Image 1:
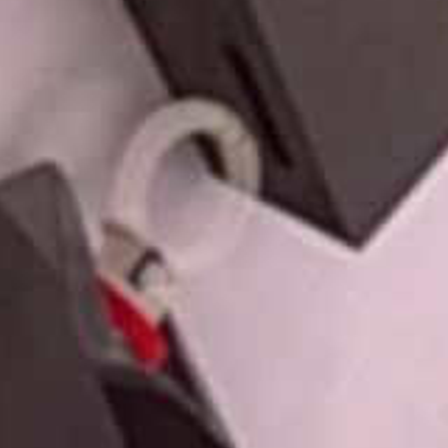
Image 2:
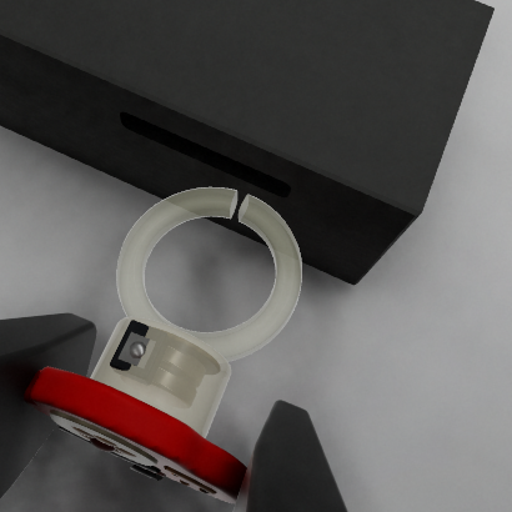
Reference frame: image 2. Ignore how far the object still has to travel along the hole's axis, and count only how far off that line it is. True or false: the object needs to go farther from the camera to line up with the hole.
False

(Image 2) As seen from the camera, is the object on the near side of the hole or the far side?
far

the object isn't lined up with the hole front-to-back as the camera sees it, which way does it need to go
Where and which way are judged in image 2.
forward, toward the camera

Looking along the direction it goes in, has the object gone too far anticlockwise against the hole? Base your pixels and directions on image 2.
Yes

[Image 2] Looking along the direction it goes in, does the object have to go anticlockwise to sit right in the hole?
No

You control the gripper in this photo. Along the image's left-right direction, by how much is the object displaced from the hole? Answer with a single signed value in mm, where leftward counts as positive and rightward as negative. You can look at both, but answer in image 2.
-7 mm

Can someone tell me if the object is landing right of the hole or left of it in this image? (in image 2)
It's landing right of it.

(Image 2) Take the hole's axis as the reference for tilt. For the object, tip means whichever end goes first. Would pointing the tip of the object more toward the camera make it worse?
No
